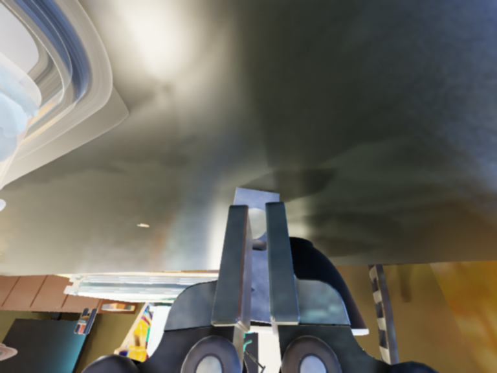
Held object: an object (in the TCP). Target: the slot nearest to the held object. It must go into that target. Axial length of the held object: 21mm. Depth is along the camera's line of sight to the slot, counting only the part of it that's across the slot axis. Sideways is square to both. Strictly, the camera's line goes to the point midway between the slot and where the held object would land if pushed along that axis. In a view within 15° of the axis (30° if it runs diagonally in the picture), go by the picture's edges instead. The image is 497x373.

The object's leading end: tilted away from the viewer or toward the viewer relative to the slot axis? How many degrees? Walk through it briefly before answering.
If it were straight, the object would be seen about 20° from end-on
It's seen about 30° from end-on
Its back end leans 30 - 20 = 10° away from the viewer, so its leading end points toward the viewer
Answer: 10° toward
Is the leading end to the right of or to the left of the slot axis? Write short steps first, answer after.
Leading end at [252, 238], slot at [253, 244]
Gap along the axis ≈ 7.7 mm
Pushed straight in, it lands at [250, 243]
Its miss has a component of 3.3 px to the left
Scale that way ≈ 2.17 px/mm
Offset = 3.3 / 2.17 = 1.5 mm
Answer: left
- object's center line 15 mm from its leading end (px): [254, 218]
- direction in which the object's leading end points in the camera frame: [-0.04, 0.70, 0.72]
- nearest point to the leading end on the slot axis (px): [255, 238]
